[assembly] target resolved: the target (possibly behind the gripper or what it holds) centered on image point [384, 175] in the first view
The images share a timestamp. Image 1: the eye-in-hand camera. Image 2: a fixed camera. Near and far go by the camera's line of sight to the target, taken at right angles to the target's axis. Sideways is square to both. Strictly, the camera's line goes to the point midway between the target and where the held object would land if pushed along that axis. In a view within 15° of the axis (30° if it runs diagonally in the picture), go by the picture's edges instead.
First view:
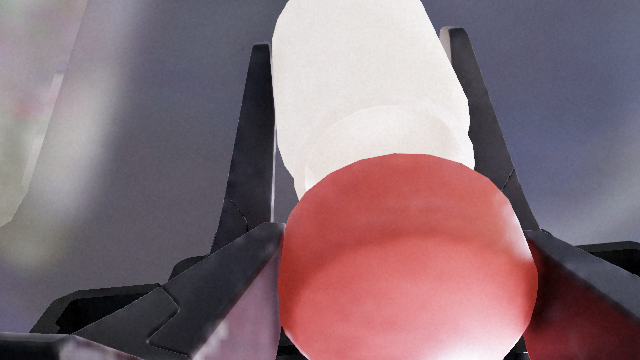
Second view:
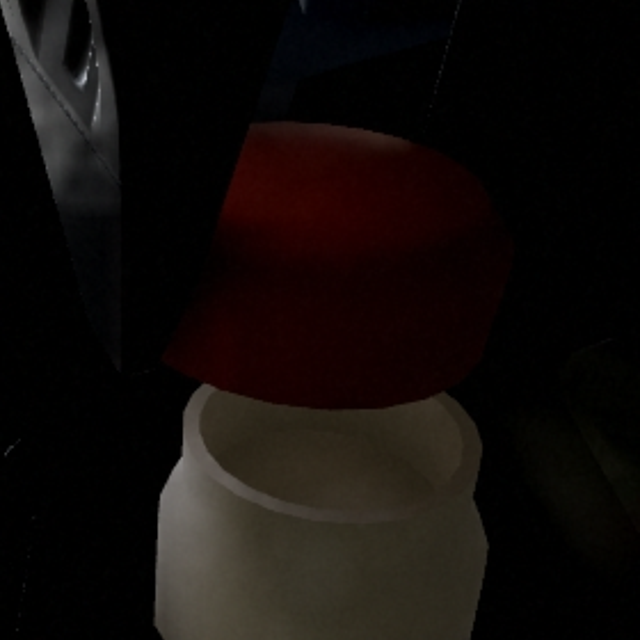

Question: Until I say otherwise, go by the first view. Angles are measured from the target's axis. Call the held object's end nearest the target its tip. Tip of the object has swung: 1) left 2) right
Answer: 2
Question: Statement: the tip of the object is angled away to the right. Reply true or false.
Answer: true
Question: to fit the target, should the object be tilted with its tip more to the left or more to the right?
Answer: left
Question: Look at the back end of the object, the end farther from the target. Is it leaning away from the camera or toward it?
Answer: Toward it
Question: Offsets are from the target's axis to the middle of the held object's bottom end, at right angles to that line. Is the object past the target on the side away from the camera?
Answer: Yes
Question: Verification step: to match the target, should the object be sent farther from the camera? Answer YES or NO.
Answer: NO
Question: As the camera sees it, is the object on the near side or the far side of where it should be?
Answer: the far side
